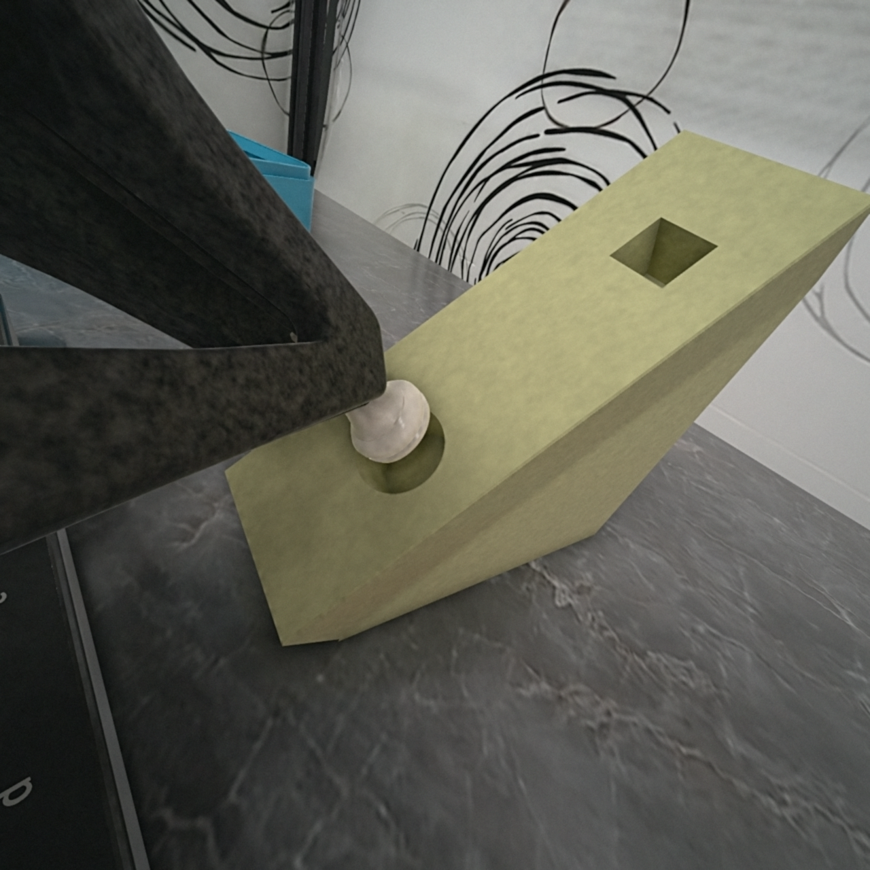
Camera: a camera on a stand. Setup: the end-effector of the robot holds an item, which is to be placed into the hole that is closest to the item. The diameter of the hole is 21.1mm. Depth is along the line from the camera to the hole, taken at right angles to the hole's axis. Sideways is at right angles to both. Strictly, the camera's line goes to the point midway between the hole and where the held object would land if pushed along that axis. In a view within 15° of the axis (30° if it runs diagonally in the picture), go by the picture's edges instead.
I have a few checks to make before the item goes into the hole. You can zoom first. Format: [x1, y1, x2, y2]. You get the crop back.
[290, 340, 470, 520]
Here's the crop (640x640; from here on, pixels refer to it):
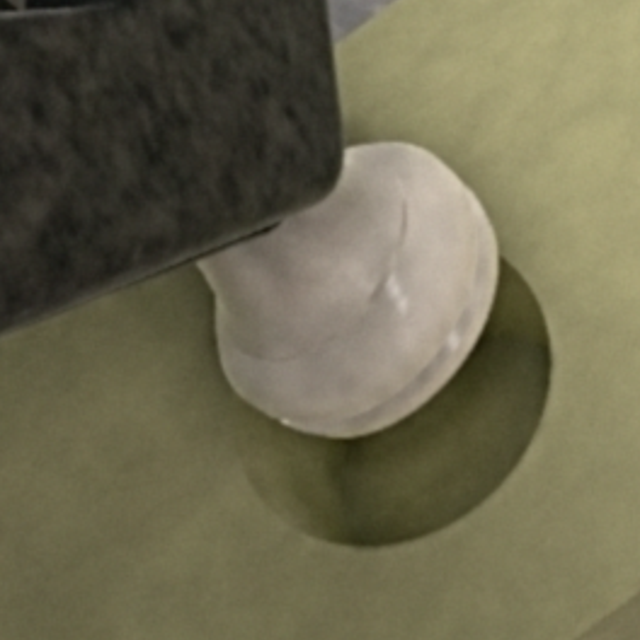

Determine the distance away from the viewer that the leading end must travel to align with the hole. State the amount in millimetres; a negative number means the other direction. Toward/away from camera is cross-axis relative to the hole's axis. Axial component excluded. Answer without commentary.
-2.4

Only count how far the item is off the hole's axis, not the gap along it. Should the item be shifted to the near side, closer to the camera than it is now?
Yes

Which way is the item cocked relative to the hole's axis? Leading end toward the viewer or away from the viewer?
Toward

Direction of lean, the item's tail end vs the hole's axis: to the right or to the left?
Left

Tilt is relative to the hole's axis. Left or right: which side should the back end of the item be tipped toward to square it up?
Right

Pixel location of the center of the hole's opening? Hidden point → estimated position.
x=386, y=380

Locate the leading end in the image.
x=382, y=309

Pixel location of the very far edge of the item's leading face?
x=322, y=241

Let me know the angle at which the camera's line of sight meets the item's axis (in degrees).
49 deg

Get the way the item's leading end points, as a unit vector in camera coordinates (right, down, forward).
[0.54, 0.44, 0.72]

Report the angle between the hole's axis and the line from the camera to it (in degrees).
32 deg

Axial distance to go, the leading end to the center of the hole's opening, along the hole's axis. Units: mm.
2.5 mm

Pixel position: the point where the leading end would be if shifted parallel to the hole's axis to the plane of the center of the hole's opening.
x=397, y=325

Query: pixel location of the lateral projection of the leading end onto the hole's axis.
x=370, y=364
